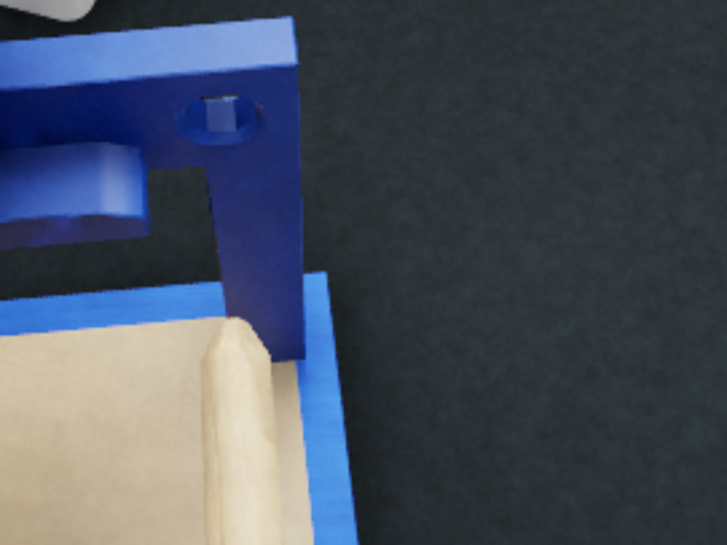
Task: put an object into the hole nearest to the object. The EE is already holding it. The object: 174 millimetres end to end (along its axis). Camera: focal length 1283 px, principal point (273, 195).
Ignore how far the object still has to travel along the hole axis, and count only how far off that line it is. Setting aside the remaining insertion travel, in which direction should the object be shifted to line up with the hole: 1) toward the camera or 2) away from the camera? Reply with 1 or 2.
2
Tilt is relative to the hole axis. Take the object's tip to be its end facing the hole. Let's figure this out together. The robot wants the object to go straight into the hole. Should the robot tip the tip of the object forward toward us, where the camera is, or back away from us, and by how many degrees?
Forward toward us, 15 degrees.
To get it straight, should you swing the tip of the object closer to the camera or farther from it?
closer
